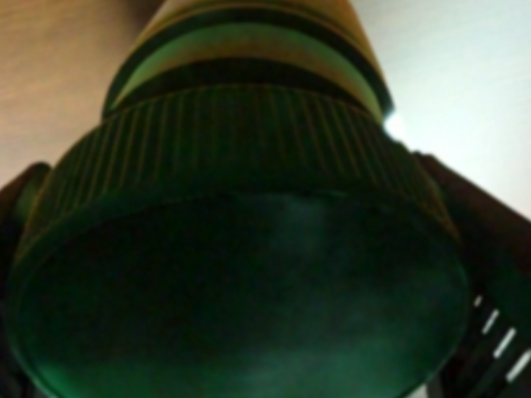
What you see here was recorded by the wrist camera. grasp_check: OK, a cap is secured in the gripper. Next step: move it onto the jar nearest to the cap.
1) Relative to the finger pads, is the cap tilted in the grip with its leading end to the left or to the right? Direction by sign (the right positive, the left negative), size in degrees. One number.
-1
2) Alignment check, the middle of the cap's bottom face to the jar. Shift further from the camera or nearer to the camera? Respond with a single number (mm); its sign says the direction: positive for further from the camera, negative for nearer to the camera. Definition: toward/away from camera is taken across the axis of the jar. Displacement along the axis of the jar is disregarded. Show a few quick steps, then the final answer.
Leading end at (236, 264), jar at (242, 204)
Gap along the axis ≈ 15.4 mm
Pushed straight on, it lands at (243, 207)
Its miss has a component of 3.0 px further from the camera
Scale that way ≈ 4.08 px/mm
Offset = 3.0 / 4.08 = 0.7 mm
=> -0.7
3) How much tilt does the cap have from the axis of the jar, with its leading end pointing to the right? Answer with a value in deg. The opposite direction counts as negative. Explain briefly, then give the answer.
Leading end at (236, 264)
20 mm back along its center line: (243, 364)
If it were straight, that would be at (223, 363)
The difference has a component of 19.9 px to the right
At about 7.39 px/mm, that's 19.9 / 7.39 = 2.7 mm
Its rear end leans asin(2.7 / 20) = 8° that way, so its leading end points to the left
=> -8
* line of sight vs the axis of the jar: 39 degrees
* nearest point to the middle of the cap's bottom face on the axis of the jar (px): (234, 261)
